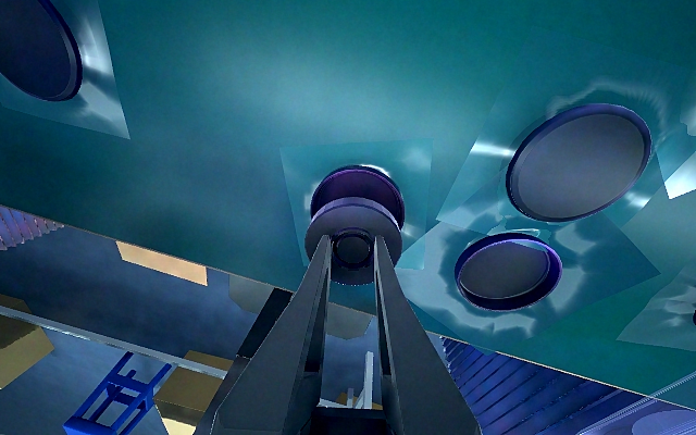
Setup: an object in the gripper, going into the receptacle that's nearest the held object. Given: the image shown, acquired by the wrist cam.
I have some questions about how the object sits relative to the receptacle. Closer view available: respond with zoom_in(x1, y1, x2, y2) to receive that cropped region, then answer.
zoom_in(270, 140, 450, 320)
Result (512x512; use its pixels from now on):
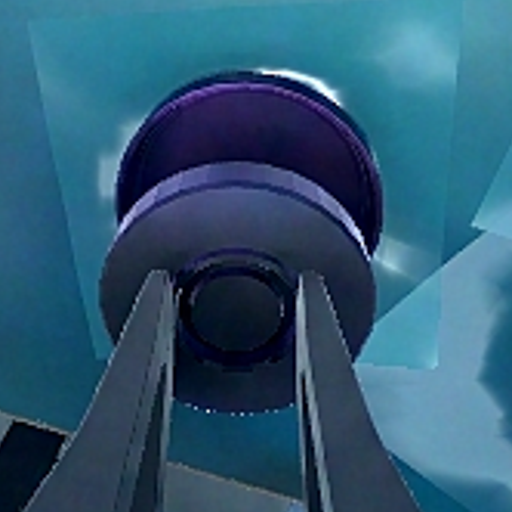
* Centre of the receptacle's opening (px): (245, 215)
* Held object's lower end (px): (237, 279)
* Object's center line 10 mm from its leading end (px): (236, 305)
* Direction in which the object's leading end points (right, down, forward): [0.04, -0.45, 0.89]
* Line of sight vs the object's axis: 32°
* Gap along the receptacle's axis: 15.1 mm
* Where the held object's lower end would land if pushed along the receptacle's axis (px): (244, 244)
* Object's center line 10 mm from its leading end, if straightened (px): (232, 305)
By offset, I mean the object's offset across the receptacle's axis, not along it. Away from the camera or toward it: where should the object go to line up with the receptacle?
Toward it
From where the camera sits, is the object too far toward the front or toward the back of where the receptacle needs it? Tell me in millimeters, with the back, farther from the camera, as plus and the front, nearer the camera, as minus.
+7.6 mm
